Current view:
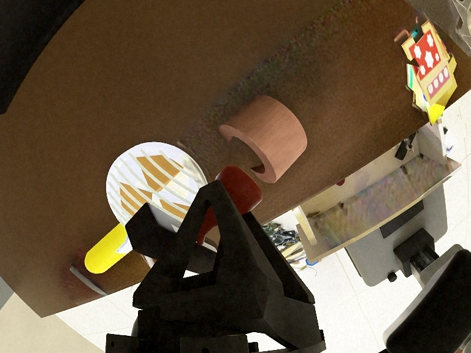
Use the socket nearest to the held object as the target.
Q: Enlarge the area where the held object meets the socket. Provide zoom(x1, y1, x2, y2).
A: zoom(180, 110, 320, 250)
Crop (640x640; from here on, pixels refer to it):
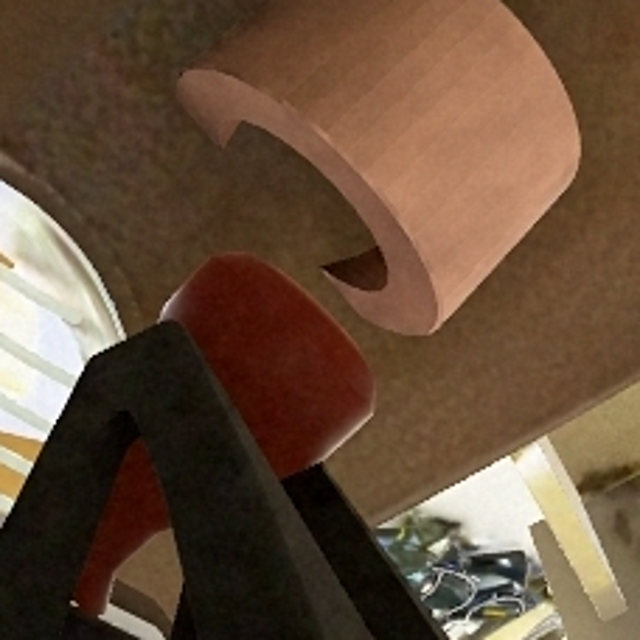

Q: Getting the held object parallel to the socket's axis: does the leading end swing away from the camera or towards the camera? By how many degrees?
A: 9° away

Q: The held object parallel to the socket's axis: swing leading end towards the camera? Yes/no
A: No

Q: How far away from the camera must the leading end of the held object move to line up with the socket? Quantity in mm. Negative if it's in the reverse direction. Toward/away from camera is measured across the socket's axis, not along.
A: 7.1

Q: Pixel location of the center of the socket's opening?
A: (300, 208)

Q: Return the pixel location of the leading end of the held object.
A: (316, 310)

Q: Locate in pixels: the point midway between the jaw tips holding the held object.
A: (202, 396)

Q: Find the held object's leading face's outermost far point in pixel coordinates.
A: (307, 313)

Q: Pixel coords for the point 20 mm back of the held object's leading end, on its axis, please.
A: (215, 411)

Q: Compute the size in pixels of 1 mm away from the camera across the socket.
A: 2.1

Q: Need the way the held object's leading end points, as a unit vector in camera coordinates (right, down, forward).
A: [0.70, -0.71, 0.06]

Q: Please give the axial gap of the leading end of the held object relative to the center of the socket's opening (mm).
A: 11.4

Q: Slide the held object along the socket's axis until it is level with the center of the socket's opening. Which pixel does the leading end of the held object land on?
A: (370, 255)
